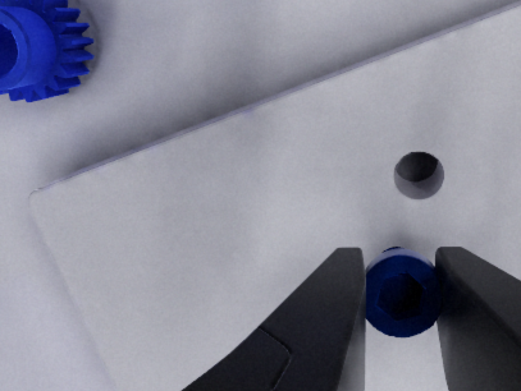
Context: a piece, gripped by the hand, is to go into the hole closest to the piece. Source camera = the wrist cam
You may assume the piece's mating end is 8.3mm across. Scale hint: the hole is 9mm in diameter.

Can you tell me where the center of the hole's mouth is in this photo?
(418,175)
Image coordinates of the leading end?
(396,267)
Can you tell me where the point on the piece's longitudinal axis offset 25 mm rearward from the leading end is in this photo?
(402,293)
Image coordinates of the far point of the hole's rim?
(421,199)
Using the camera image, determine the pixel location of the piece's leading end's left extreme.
(375,269)
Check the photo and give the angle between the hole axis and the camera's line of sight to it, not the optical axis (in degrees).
13.7°
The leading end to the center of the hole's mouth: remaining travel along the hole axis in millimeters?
Unclear from nearly end-on: roughly 0 to 12 mm. A look from the side would settle it.
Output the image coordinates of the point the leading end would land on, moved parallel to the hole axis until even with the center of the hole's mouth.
(396,264)
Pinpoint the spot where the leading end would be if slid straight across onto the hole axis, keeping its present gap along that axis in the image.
(419,177)
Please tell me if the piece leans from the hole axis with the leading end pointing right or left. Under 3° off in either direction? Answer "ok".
ok
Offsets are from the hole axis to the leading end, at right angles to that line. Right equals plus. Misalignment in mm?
-6.1 mm
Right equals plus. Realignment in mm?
6.1 mm
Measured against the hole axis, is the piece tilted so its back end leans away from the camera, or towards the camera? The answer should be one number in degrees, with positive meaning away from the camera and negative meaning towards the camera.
-11.8
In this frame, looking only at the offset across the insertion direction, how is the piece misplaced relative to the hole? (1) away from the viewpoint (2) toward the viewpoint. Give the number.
1
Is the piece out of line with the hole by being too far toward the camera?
No
